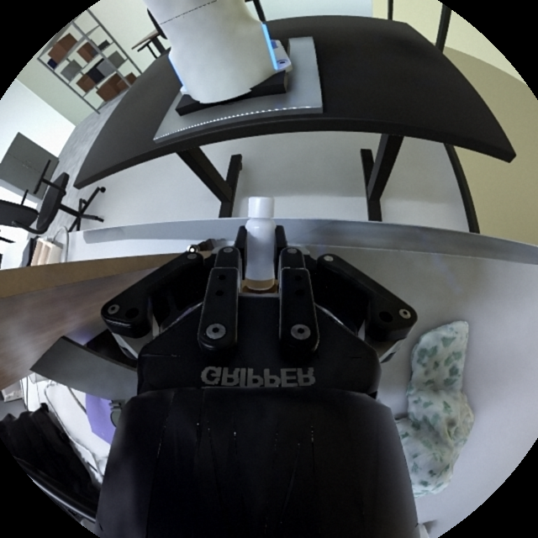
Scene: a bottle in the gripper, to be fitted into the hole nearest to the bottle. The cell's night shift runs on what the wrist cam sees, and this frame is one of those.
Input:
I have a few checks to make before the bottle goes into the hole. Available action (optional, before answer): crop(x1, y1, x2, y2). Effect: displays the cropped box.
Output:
crop(160, 160, 340, 340)
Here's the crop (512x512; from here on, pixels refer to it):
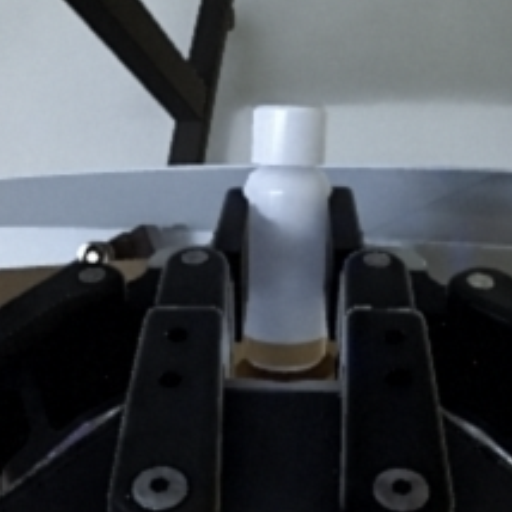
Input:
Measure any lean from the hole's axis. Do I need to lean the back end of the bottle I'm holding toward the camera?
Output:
Yes.
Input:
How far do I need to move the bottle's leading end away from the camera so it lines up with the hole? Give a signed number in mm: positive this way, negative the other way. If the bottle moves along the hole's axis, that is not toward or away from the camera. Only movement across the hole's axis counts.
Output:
-0.7
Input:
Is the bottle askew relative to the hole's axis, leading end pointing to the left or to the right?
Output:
Left
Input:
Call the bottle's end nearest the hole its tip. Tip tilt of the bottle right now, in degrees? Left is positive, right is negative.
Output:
+7°
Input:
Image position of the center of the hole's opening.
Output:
(285, 366)
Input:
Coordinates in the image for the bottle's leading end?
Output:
(283, 357)
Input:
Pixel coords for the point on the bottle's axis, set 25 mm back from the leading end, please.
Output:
(285, 263)
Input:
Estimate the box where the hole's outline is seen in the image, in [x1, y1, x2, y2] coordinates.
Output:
[233, 345, 337, 392]
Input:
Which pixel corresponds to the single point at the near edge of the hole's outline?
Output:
(287, 391)
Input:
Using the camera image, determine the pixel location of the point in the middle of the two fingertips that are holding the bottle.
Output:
(288, 222)
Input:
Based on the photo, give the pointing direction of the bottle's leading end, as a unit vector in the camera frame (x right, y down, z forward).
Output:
[-0.04, 0.96, 0.29]
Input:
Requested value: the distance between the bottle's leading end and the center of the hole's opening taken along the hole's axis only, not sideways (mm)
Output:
2.3
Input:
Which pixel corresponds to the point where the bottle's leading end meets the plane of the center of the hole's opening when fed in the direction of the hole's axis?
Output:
(284, 365)
